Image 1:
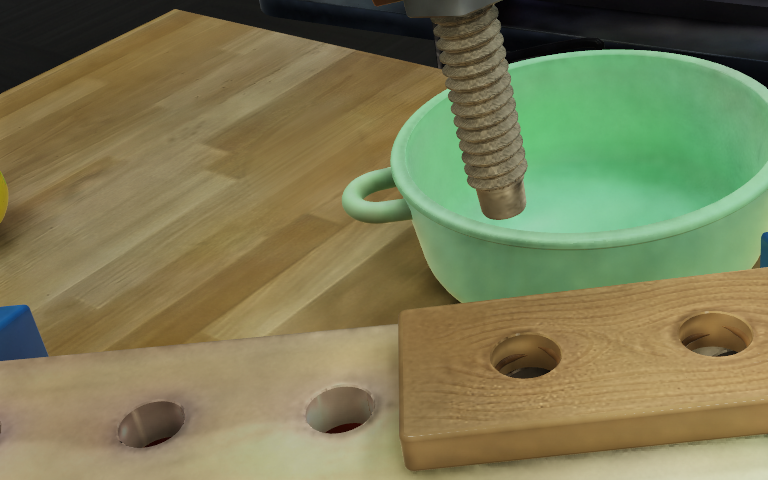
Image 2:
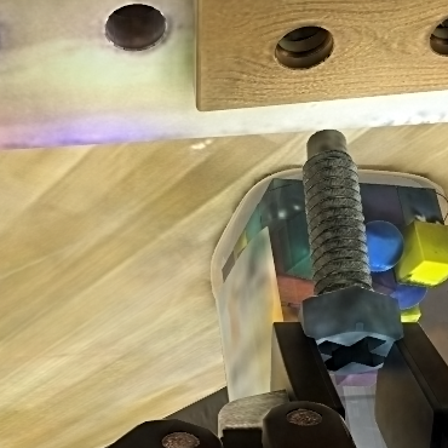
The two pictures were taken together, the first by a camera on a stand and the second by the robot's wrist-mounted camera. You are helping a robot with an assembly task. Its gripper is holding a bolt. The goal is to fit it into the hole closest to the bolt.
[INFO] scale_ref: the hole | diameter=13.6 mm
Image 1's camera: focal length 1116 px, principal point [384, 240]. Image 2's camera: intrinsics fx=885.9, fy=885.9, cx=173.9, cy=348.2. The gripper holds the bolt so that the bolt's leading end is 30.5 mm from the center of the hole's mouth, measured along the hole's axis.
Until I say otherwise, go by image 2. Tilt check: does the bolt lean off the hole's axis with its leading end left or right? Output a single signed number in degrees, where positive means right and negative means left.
+4
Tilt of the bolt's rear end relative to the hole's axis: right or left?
left
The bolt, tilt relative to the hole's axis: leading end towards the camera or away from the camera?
away
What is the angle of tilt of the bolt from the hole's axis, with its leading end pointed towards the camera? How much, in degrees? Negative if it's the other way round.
-3
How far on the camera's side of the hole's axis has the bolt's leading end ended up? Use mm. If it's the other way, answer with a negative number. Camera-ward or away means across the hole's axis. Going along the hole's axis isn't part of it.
+5.3
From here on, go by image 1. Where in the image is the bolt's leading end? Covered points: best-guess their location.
[504, 209]
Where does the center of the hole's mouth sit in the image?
[525, 354]
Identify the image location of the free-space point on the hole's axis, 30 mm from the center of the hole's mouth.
[512, 226]
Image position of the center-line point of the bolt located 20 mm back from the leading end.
[484, 113]
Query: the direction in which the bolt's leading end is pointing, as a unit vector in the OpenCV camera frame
[0.23, 0.84, 0.49]
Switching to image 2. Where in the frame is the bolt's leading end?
[326, 140]
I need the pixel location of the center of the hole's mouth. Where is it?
[304, 48]
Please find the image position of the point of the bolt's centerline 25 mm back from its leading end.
[336, 238]
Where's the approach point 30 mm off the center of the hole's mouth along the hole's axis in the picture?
[326, 153]
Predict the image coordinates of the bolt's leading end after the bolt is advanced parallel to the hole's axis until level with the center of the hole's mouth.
[303, 32]
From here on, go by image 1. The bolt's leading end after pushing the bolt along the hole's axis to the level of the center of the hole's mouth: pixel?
[518, 338]
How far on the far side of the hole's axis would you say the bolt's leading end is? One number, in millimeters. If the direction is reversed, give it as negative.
+5.2
